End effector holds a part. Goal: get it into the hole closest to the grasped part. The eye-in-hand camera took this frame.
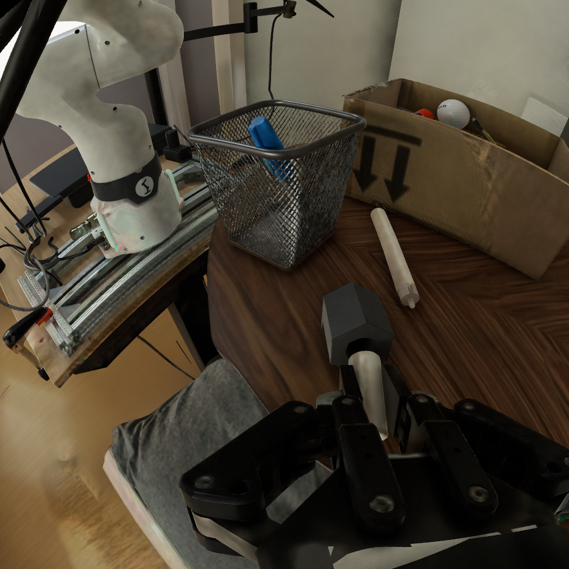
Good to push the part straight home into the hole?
Not yet. Tilt the part's tail end 8.3 deg right and 10.0 deg to the near side, pivoting on its leading end. Then push it straight in.

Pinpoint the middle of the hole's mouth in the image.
(361, 349)

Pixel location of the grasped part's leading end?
(363, 358)

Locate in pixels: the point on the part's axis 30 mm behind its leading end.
(368, 408)

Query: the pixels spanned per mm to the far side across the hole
1.2

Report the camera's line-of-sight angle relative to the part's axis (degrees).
58.6 deg

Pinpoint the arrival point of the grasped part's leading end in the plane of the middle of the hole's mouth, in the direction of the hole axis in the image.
(361, 350)

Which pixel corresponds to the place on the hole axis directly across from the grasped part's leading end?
(364, 357)

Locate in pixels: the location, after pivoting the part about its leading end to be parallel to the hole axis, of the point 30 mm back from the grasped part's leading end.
(375, 402)
